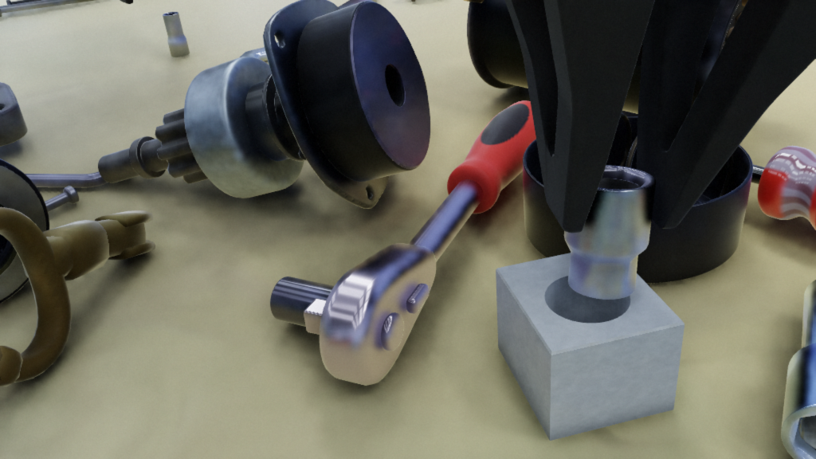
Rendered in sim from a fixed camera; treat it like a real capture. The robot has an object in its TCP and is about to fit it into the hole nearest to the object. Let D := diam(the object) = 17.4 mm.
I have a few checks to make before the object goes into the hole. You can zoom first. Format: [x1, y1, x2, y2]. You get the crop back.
[470, 130, 730, 390]
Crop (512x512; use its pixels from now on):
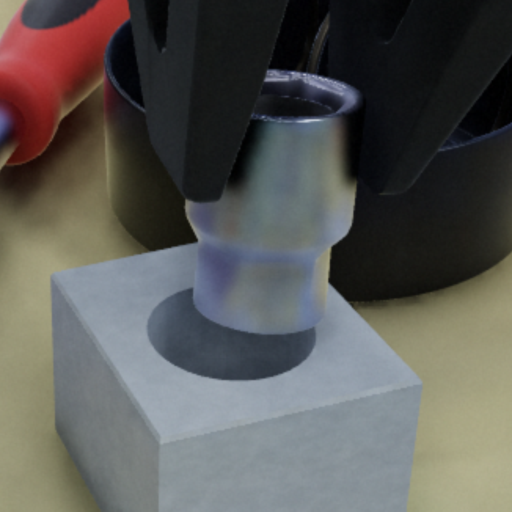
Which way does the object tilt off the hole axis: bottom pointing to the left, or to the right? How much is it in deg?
left, 2°
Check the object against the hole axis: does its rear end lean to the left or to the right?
right
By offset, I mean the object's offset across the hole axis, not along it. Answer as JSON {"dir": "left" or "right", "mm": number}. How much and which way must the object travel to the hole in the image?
{"dir": "left", "mm": 2.9}
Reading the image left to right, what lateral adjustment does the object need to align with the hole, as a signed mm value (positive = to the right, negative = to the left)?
-2.9 mm
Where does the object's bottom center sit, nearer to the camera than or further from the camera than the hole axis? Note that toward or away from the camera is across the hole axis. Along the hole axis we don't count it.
further
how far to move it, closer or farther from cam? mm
closer, 3.1 mm
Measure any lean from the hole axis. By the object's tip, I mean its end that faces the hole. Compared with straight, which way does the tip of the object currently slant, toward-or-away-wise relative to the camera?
Toward the camera
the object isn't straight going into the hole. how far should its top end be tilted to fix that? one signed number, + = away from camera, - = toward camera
-9°
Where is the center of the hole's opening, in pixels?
(230, 330)
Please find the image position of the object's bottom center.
(258, 305)
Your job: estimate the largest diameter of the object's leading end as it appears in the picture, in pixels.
133 px
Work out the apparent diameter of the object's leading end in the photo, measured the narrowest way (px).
55 px
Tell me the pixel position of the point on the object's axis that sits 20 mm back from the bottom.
(274, 135)
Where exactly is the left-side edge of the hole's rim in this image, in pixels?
(146, 324)
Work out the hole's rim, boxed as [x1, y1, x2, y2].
[146, 284, 315, 380]
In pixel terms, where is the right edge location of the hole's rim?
(316, 336)
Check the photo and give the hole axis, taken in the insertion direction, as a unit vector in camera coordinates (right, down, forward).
[0.09, 0.86, 0.50]
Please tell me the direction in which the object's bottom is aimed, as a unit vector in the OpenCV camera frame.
[0.01, 0.93, 0.37]
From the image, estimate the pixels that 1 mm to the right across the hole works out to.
9.4
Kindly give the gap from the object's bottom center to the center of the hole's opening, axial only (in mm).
1.4 mm
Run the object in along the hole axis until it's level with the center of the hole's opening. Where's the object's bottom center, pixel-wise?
(258, 315)
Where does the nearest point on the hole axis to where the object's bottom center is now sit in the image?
(230, 320)
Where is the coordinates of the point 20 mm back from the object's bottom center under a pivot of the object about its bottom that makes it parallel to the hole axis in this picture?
(267, 147)
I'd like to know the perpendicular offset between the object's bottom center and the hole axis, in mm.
4.2 mm
